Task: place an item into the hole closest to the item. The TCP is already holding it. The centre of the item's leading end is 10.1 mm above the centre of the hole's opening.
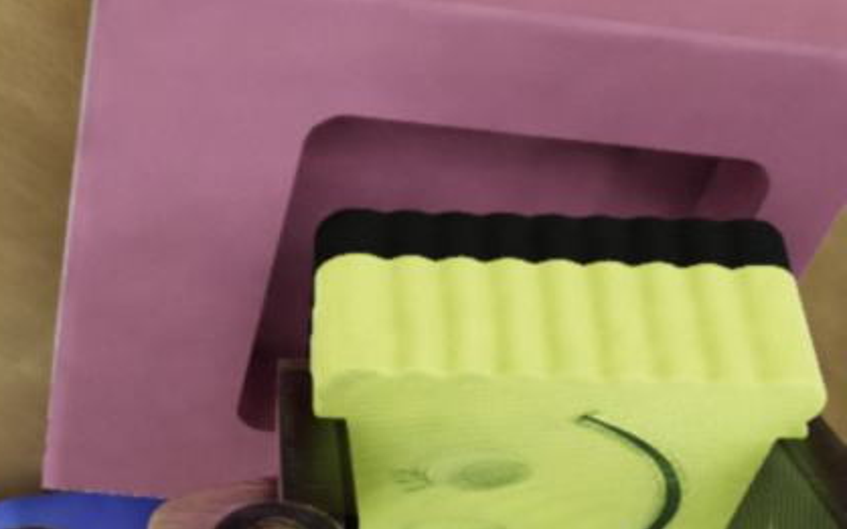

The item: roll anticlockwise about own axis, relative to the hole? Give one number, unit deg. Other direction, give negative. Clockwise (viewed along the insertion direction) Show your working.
Across its leading end, its midline runs from (306, 342) to (729, 355)
Matched to the hole, that would run from (310, 322) to (718, 374)
So it's rolled about 9° anticlockwise
Answer: 9

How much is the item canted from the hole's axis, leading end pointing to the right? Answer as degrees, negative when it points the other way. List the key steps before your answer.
Leading end at (516, 348)
20 mm back along its center line: (533, 494)
If it were straight, that would be at (547, 482)
The difference has a component of 16.2 px to the left
At about 9.19 px/mm, that's 16.2 / 9.19 = 1.8 mm
Its rear end leans asin(1.8 / 20) = 5° that way, so its leading end points to the right
Answer: 5

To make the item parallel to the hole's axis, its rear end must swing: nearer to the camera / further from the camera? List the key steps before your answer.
Leading end at (516, 348)
20 mm back along its center line: (533, 494)
If it were straight, that would be at (547, 482)
The difference has a component of 11.0 px further from the camera
At about 5.42 px/mm, that's 11.0 / 5.42 = 2.0 mm
Its rear end leans asin(2.0 / 20) = 6° that way, so its leading end points nearer to the camera
Answer: Nearer

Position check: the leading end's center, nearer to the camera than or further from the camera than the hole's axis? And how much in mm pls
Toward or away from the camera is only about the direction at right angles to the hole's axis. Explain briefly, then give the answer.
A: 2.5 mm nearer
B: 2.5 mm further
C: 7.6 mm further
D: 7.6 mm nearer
Leading end at (516, 348), hole at (483, 307)
Gap along the axis ≈ 10.1 mm
Pushed straight in, it lands at (503, 289)
Its miss has a component of 13.9 px nearer to the camera
Scale that way ≈ 5.46 px/mm
Offset = 13.9 / 5.46 = 2.5 mm
Answer: A

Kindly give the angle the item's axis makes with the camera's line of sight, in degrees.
55
